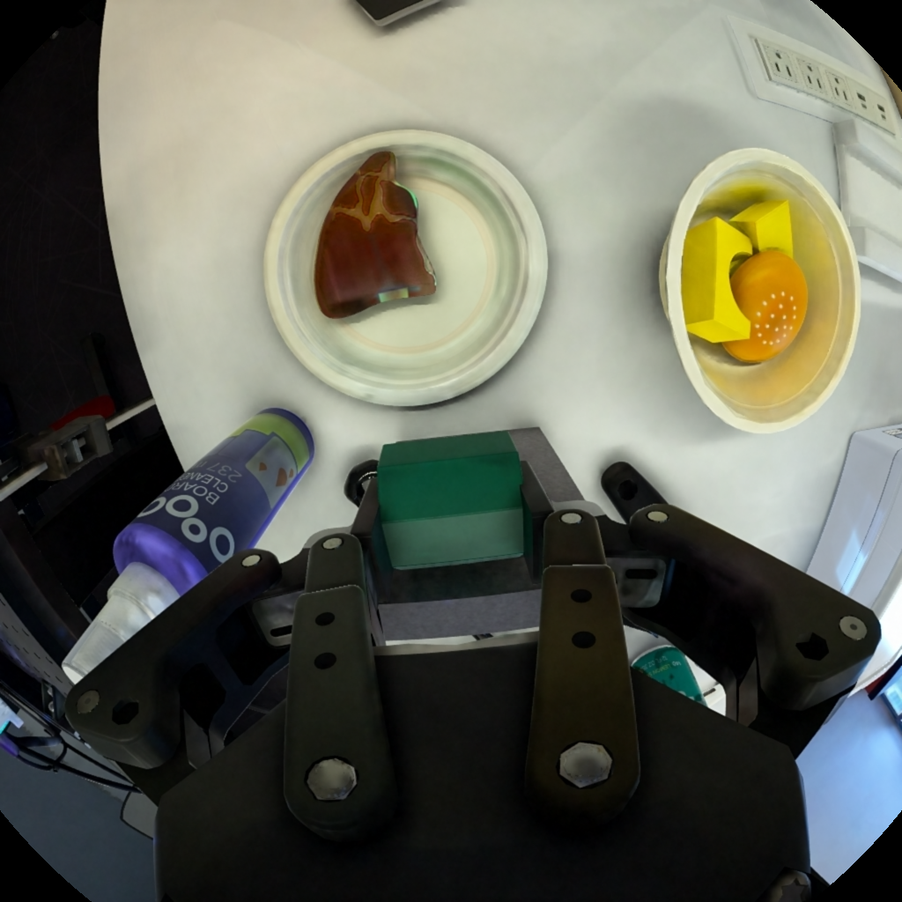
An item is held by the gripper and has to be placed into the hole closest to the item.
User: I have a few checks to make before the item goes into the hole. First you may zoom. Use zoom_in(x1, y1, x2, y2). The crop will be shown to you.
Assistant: zoom_in(330, 400, 680, 750)
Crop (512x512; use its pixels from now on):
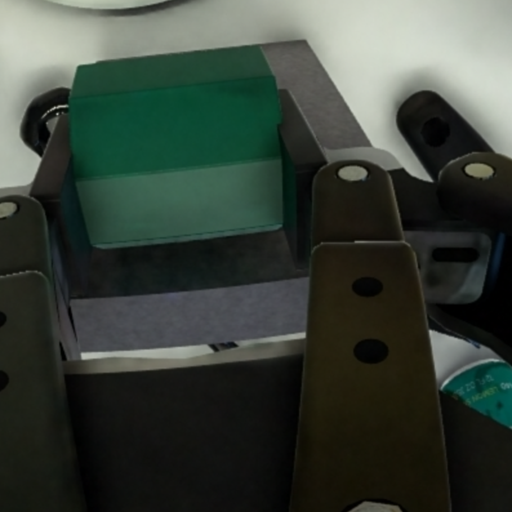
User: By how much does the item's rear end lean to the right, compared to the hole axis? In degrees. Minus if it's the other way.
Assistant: 0
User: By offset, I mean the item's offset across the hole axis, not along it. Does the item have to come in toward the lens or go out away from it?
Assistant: out
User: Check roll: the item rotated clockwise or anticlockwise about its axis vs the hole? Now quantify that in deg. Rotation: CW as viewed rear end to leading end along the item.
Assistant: 1 degree anticlockwise
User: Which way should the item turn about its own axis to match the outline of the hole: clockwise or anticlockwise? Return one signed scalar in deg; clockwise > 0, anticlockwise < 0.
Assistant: 1
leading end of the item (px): [187, 218]
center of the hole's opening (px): [237, 187]
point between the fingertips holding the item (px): [180, 141]
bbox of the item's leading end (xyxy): [100, 184, 279, 253]
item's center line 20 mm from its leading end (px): [178, 146]
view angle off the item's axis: 51 degrees
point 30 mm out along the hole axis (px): [231, 83]
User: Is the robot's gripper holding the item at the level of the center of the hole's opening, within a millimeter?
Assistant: no
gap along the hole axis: 4.4 mm
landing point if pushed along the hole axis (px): [188, 232]
